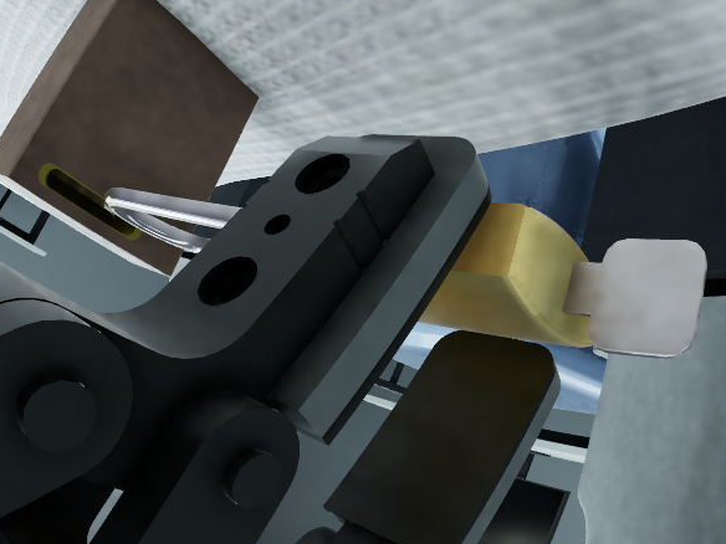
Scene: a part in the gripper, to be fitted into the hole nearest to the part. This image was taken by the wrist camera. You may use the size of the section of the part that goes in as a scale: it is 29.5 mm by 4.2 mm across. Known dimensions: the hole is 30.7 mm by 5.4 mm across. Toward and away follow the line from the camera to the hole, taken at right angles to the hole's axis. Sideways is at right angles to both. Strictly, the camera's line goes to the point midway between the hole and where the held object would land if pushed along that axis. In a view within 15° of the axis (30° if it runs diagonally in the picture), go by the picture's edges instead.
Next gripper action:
It's lined up and straight, so guide it straight in.
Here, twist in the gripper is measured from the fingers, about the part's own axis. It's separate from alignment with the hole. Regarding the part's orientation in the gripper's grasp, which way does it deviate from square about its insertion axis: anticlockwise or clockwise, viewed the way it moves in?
Anticlockwise
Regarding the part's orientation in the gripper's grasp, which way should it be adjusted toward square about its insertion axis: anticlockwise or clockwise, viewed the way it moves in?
Clockwise
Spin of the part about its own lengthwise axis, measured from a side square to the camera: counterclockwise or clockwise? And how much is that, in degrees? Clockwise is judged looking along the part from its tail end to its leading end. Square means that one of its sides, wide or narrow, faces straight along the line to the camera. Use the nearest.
15° clockwise
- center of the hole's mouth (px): [92, 203]
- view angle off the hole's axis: 28°
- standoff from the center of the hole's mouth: 21 mm
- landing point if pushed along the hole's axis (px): [92, 204]
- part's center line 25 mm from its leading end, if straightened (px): [190, 231]
